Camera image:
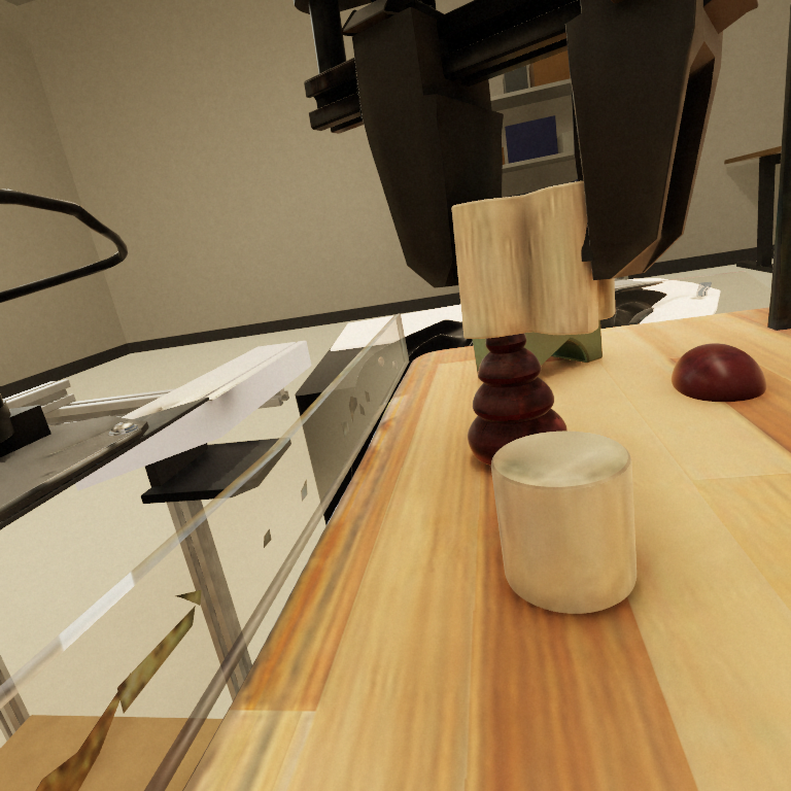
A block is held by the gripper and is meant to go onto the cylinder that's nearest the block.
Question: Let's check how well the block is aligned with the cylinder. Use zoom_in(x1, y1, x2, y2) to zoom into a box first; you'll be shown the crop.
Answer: zoom_in(300, 90, 790, 580)
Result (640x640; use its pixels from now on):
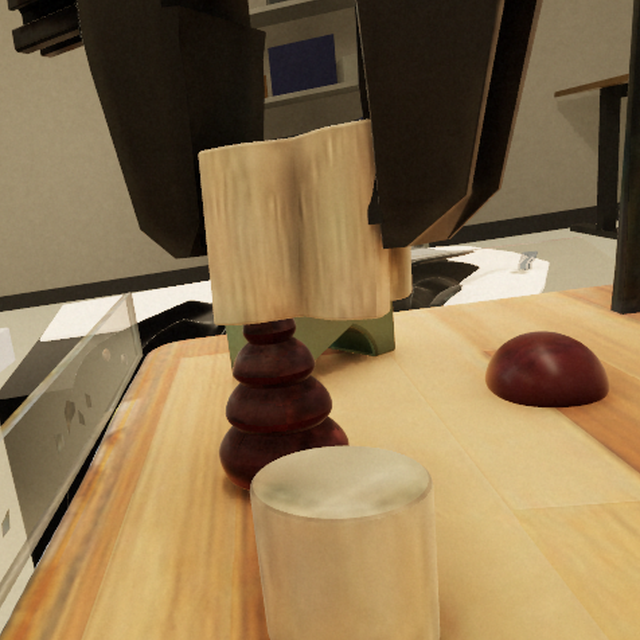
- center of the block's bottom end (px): [316, 308]
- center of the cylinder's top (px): [337, 477]
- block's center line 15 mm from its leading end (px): [310, 207]
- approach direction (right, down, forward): [0.17, 0.94, 0.29]
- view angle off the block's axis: 82 degrees
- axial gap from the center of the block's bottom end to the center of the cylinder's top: 28.9 mm
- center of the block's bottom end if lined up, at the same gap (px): [322, 306]
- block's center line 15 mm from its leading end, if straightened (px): [307, 208]
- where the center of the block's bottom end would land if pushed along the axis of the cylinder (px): [332, 481]
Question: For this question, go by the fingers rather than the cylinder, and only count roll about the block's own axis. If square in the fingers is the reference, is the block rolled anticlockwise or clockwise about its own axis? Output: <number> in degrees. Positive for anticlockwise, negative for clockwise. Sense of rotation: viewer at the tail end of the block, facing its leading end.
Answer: 7
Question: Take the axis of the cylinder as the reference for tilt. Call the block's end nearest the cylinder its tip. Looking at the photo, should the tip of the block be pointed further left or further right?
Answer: It should be pointed further right.
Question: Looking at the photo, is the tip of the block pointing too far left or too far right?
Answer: It's pointing too far left.
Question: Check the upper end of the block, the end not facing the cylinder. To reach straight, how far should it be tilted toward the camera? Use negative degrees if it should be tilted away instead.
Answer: 4°
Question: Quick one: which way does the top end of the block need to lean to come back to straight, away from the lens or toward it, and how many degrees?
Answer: Toward the lens, 4°
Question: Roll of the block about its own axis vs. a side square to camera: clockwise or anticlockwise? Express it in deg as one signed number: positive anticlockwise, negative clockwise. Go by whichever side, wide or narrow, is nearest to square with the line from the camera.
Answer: -16
